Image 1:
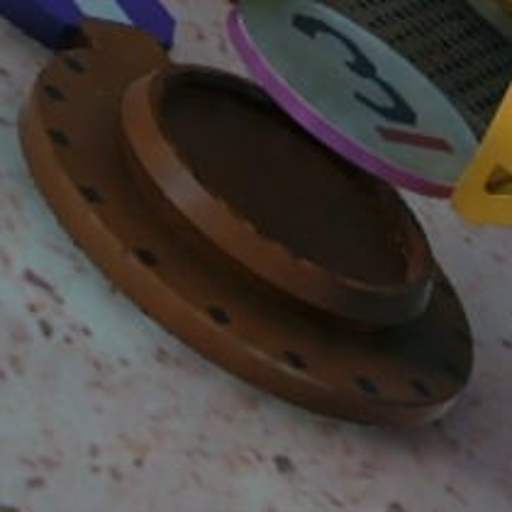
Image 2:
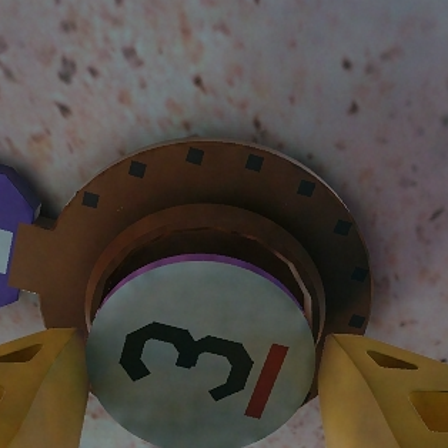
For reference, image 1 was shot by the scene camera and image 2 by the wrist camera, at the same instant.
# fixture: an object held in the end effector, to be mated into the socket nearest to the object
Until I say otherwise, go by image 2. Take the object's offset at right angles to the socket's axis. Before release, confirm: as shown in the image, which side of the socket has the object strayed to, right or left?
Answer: Left

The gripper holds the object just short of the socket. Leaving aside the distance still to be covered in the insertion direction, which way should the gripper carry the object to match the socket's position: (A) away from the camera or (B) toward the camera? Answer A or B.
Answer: A

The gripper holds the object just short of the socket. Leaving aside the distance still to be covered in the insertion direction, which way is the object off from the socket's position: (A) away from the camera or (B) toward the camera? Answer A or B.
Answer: B
